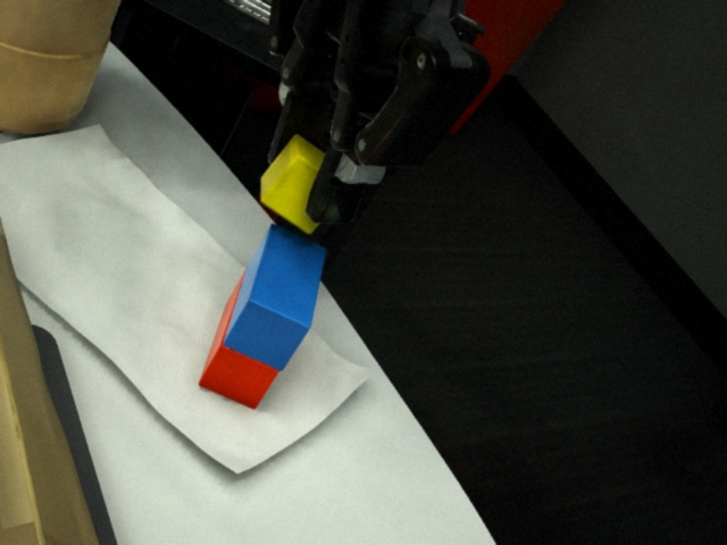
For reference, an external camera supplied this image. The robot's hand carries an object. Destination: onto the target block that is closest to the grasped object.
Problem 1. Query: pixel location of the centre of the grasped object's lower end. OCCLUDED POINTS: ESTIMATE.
(284, 207)
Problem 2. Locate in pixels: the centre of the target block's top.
(290, 272)
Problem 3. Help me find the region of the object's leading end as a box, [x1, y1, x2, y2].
[259, 178, 309, 236]
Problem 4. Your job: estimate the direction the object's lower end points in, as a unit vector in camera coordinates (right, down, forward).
[-0.62, 0.72, 0.30]
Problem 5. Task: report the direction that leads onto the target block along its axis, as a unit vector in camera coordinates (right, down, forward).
[-0.46, 0.70, 0.55]
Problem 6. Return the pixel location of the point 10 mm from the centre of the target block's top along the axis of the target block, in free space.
(300, 255)
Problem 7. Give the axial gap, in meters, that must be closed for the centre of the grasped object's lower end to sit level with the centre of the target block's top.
0.0077 m
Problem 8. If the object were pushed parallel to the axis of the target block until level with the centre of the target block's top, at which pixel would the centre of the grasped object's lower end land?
(277, 219)
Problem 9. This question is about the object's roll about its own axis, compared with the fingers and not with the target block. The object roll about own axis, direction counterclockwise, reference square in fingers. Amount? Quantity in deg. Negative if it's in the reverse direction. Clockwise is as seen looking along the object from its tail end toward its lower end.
-26.4
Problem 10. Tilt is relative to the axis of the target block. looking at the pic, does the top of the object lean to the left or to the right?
right
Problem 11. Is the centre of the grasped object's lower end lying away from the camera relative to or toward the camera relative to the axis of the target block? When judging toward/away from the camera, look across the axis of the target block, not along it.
away
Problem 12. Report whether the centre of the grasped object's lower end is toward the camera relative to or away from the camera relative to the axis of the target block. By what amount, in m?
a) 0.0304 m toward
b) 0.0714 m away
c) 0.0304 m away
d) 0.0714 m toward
c
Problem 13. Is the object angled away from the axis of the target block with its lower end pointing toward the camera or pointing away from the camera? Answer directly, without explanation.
toward
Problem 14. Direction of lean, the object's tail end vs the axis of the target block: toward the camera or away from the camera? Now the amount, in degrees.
away, 14.9 degrees
